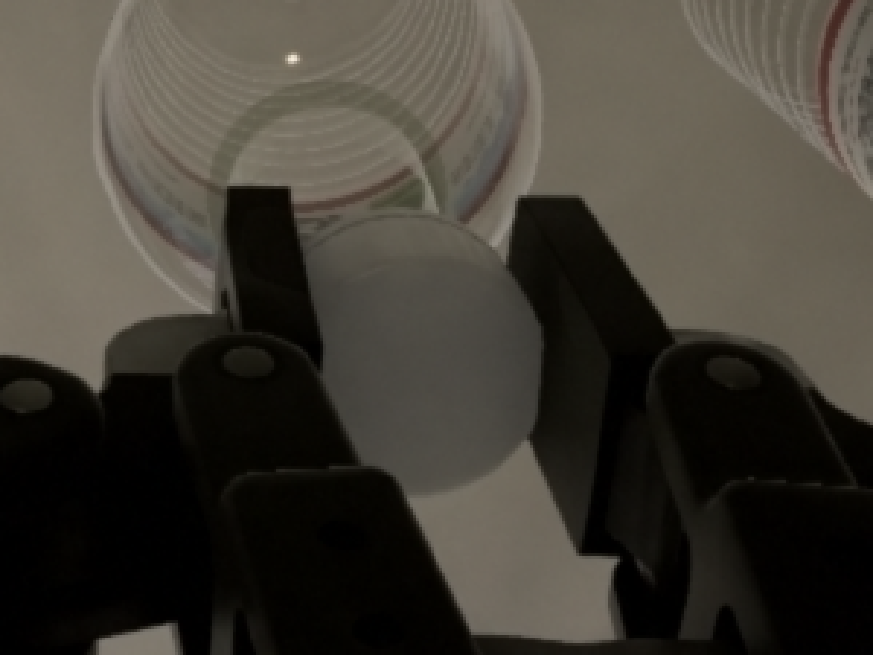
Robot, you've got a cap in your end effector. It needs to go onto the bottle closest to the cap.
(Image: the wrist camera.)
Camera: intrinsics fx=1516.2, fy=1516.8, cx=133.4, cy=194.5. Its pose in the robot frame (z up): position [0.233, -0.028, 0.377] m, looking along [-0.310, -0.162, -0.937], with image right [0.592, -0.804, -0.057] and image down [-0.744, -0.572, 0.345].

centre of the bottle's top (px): (326, 200)
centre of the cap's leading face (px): (391, 327)
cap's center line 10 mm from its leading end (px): (407, 363)
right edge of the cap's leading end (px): (518, 299)
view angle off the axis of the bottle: 21°
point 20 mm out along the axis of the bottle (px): (338, 263)
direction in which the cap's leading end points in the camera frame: [0.00, -0.29, 0.96]
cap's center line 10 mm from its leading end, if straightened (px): (401, 368)

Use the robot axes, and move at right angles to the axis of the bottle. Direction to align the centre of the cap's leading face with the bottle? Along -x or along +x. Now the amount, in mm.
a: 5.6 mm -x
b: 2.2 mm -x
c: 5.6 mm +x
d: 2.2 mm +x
d

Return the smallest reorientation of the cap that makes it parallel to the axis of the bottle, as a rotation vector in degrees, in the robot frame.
[-1, -5, 0]

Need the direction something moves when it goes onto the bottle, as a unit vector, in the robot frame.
[0.00, 0.00, -1.00]

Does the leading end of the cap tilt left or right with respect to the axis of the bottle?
left

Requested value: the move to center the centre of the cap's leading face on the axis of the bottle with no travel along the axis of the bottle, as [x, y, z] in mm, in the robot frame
[2.2, 9.4, 0.0]

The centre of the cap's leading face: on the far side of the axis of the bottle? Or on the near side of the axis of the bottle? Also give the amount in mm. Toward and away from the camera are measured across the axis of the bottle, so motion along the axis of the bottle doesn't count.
8.6 mm to the far side

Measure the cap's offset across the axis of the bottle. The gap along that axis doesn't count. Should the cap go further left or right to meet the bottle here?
left

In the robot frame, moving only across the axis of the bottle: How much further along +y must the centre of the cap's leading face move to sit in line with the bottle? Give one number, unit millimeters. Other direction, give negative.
9.4
